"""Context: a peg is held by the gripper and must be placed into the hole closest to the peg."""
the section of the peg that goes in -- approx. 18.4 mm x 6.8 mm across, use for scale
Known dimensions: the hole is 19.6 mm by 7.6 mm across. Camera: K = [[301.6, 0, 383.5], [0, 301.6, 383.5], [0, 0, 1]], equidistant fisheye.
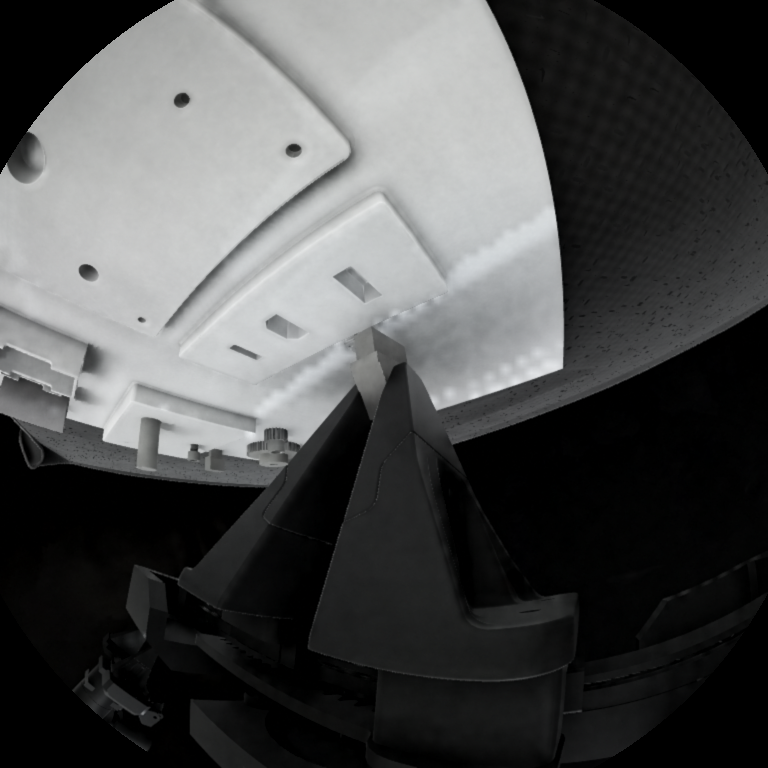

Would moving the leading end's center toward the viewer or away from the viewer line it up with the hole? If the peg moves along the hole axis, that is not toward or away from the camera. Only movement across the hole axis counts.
Toward
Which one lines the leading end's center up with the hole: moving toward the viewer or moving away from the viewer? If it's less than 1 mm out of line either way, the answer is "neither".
Toward
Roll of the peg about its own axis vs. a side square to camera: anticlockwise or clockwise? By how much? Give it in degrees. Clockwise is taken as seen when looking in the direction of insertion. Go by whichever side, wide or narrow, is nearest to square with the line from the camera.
32° anticlockwise
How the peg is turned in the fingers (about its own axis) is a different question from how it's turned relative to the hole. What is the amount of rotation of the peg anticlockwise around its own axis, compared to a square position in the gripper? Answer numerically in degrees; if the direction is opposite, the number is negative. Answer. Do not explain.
2
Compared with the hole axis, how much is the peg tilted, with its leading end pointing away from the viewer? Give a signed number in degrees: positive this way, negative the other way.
-1
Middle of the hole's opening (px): (358, 286)
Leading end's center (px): (380, 341)
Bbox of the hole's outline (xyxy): [332, 266, 382, 304]
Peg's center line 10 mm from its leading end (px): (384, 369)
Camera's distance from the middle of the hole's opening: 10.7 cm
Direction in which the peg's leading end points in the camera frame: [-0.14, -0.92, 0.38]
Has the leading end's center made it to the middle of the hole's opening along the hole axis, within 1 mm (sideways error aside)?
No
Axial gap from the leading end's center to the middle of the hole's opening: 22 mm
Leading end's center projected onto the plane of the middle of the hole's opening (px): (372, 291)
